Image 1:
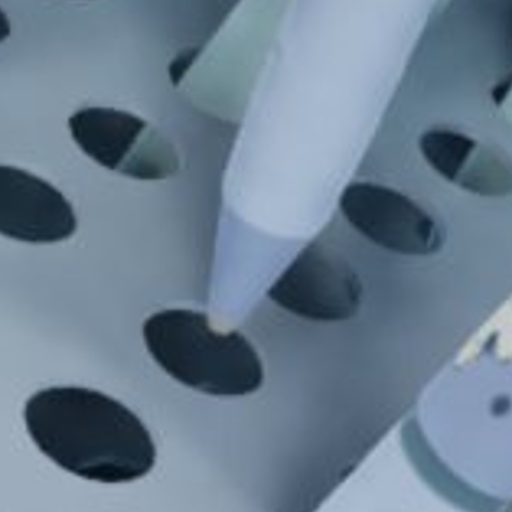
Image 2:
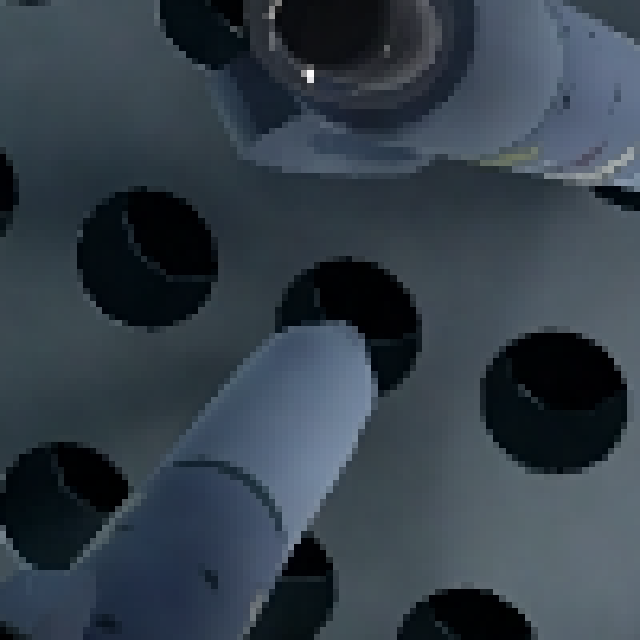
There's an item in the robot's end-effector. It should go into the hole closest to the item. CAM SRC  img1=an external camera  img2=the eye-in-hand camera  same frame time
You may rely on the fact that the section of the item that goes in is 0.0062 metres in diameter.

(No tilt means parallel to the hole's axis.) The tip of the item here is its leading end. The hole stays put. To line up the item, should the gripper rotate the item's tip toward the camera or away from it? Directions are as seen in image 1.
Rotate the tip 3° away from the camera.

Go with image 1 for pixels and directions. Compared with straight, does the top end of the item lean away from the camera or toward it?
away

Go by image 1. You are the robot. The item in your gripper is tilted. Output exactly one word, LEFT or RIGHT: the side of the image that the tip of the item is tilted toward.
RIGHT

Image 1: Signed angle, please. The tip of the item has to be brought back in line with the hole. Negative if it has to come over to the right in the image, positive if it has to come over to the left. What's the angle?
2°

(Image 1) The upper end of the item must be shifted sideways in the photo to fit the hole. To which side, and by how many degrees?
Right, 2°
